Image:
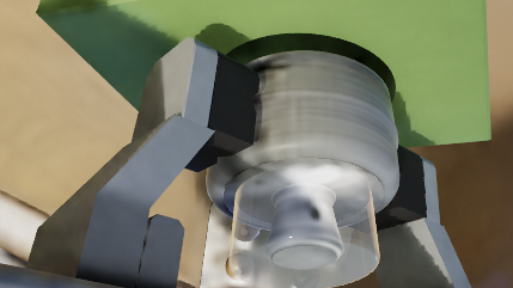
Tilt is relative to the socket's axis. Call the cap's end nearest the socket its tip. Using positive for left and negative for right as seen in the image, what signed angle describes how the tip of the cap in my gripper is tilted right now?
4°
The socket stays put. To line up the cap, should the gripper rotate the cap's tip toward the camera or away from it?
Rotate the tip 4° toward the camera.
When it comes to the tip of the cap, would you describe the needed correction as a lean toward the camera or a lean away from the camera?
Toward
